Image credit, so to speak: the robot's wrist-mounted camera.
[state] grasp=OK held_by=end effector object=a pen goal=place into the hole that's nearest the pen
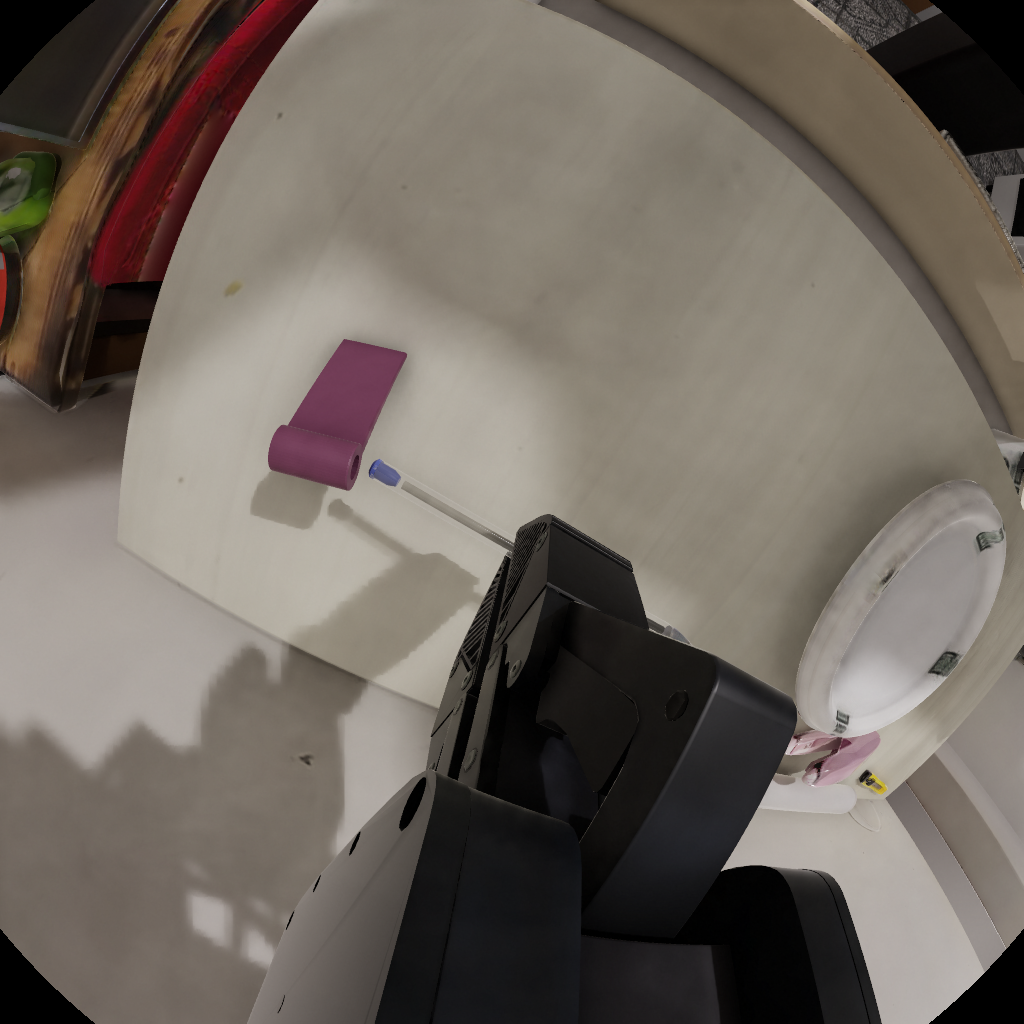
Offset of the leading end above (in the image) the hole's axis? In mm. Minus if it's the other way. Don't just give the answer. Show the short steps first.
Leading end at (372, 466), hole at (354, 467)
Gap along the axis ≈ 4.6 mm
Pushed straight in, it lands at (360, 463)
Its miss has a component of 5.2 px up in the image
Scale that way ≈ 2.88 px/mm
Offset = 5.2 / 2.88 = 1.8 mm
So: 1.8
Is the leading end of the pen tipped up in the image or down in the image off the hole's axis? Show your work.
Leading end at (372, 466)
50 mm back along its center line: (493, 536)
If it were straight, that would be at (507, 501)
The difference has a component of 37.2 px down in the image
At about 2.82 px/mm, that's 37.2 / 2.82 = 13.2 mm
Its back end leans asin(13.2 / 50) = 15° that way, so its leading end points up in the image
So: Up
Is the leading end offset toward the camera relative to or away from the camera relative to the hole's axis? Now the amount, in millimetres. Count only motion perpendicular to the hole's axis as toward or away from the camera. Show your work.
Leading end at (372, 466), hole at (354, 467)
Gap along the axis ≈ 4.6 mm
Pushed straight in, it lands at (360, 463)
Its miss has a component of 4.4 px away from the camera
Scale that way ≈ 0.62 px/mm
Offset = 4.4 / 0.62 = 7.1 mm
So: 7.1 mm away
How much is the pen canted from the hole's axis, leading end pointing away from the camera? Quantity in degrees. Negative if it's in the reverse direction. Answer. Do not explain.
2
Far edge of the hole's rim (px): (357, 468)
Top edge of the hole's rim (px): (358, 454)
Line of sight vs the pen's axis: 78 degrees
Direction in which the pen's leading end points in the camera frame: [-0.86, -0.50, -0.10]
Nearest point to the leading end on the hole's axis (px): (367, 470)
